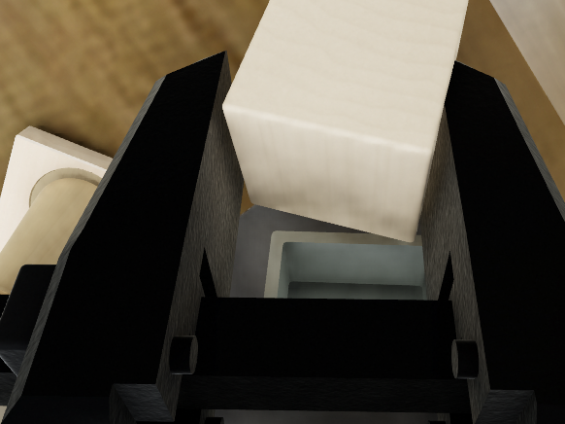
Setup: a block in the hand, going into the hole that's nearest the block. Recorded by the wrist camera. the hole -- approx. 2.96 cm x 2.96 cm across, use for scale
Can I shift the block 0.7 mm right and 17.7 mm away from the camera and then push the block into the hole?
Not yet. That move goes the wrong way. Tilt the block's back end 8° away from the camera, pivoting on its leading end. Roll it 13° counterclockwise, as seen from its back end. Shift the block 0.7 mm right and 17.7 mm toward the camera. Then guide it straight in.
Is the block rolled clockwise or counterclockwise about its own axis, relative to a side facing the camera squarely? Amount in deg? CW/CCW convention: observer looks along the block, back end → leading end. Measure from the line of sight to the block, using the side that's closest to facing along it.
clockwise, 15°
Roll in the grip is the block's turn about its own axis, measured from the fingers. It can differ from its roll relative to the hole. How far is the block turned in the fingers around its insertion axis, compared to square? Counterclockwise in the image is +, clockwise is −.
-15°
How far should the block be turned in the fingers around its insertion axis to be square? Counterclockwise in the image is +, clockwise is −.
15°
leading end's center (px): (351, 153)
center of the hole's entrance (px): (354, 312)
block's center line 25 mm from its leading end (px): (351, 61)
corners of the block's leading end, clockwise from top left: (299, 76), (446, 107), (413, 245), (249, 204)
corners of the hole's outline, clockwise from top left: (283, 241), (429, 246), (438, 395), (267, 387)
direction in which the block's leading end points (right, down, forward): [0.04, 0.52, 0.86]
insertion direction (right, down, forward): [0.02, 0.63, 0.78]
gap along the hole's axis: 25.2 mm
